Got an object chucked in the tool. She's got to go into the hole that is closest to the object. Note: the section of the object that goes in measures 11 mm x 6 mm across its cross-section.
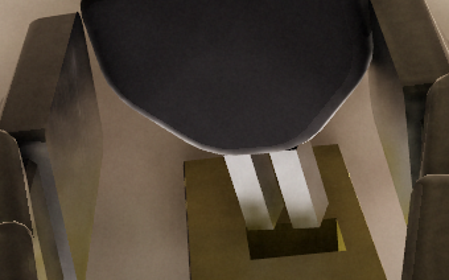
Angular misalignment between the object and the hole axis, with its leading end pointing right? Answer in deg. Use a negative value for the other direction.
10.7

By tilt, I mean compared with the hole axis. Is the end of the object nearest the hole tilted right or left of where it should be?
right

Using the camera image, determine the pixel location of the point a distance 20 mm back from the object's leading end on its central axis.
x=251, y=98

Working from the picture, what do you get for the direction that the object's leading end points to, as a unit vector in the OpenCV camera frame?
[0.30, 0.91, 0.29]

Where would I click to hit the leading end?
x=288, y=216

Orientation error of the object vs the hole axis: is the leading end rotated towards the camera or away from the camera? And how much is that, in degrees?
1.0° away

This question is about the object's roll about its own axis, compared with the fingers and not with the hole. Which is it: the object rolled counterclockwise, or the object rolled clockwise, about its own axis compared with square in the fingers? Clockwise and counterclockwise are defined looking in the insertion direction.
clockwise

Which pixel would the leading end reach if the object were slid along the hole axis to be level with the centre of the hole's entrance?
x=289, y=232

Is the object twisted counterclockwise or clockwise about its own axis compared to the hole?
clockwise

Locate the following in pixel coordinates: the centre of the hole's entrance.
x=294, y=238

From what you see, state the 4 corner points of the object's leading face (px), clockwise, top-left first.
x=259, y=206, x=328, y=202, x=319, y=227, x=248, y=230

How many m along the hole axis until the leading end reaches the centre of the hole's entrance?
0.0026 m

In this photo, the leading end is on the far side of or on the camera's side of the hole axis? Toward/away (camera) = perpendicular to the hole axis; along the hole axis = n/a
far side

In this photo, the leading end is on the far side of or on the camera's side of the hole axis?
far side
